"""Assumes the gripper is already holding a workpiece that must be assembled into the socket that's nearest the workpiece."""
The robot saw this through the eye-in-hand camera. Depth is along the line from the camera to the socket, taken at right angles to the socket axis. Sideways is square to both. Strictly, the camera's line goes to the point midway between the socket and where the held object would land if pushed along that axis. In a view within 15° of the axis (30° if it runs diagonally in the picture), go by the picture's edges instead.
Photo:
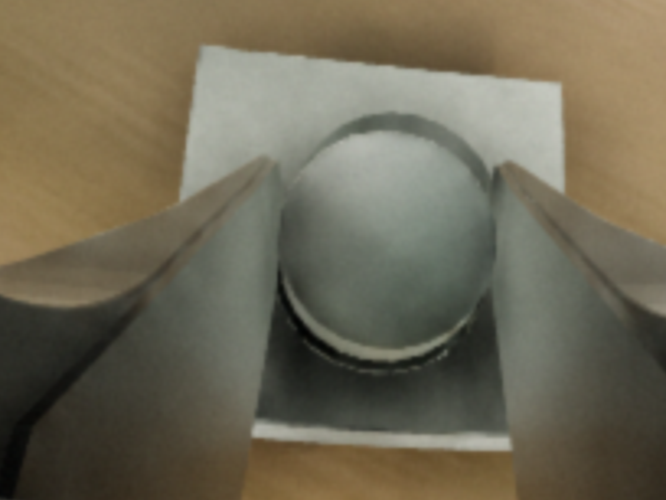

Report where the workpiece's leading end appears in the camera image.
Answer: (380, 264)

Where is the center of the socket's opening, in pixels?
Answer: (398, 215)

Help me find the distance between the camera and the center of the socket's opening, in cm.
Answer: 15.0 cm

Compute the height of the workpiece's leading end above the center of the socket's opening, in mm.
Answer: 2 mm

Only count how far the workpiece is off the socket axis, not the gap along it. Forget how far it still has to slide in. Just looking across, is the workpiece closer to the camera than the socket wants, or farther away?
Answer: closer

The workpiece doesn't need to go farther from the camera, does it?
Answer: Yes, it does.

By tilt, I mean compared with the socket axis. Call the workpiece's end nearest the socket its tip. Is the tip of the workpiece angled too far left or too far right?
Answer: Too far right
